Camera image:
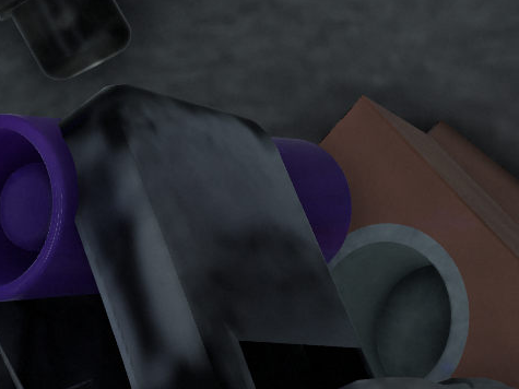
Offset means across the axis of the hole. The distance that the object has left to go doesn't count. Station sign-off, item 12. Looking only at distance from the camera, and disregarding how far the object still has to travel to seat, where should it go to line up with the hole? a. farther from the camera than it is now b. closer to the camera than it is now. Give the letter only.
b
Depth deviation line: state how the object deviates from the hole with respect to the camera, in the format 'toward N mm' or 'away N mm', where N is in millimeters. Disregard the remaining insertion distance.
away 1.7 mm
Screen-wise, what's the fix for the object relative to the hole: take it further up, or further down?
Take it further down on the screen.
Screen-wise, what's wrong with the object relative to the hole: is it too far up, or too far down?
It's too far up on the screen.
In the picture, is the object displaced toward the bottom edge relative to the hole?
No
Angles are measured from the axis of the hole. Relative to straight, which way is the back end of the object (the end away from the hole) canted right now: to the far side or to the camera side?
Camera side
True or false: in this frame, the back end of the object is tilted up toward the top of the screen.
False
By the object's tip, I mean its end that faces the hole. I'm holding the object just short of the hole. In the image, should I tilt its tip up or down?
Down
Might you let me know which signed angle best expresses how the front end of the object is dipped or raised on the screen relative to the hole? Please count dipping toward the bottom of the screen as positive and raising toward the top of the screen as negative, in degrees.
-11°
